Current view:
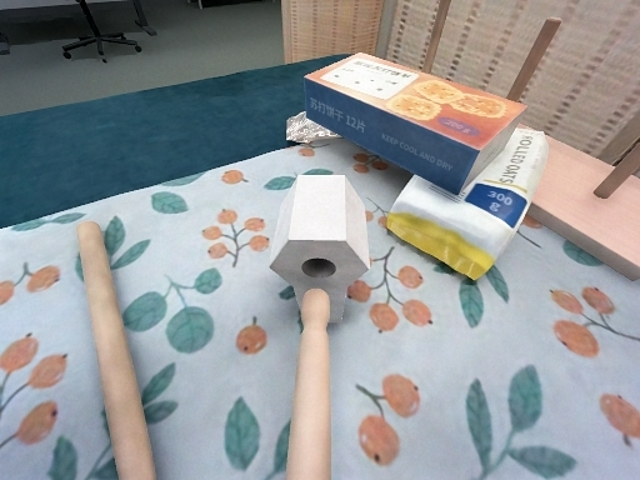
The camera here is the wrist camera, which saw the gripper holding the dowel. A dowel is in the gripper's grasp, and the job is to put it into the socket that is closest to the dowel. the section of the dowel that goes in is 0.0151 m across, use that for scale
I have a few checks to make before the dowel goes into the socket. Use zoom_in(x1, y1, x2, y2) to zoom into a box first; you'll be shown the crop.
zoom_in(200, 200, 390, 390)
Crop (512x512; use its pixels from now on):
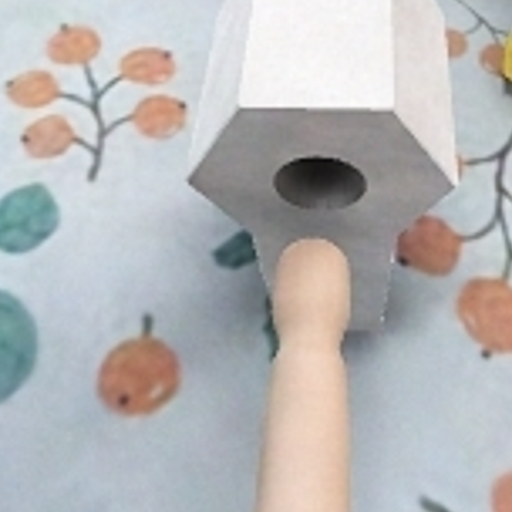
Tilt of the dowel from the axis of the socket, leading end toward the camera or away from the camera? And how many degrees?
Away, 1°
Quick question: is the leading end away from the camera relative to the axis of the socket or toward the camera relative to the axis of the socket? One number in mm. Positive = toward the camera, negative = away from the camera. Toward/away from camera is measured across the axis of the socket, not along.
-9.8
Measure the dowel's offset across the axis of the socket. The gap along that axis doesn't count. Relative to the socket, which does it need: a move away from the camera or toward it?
toward
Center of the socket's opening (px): (319, 184)
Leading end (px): (313, 242)
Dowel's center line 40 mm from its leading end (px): (305, 445)
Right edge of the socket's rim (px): (366, 187)
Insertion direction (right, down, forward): [0.05, -0.76, 0.65]
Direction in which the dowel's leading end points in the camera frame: [0.03, -0.74, 0.67]
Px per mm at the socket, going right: 4.9
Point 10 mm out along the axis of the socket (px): (317, 227)
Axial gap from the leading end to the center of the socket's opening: 7.7 mm
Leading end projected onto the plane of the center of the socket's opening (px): (315, 211)
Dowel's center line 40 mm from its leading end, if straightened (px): (301, 447)
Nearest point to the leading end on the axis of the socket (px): (317, 217)
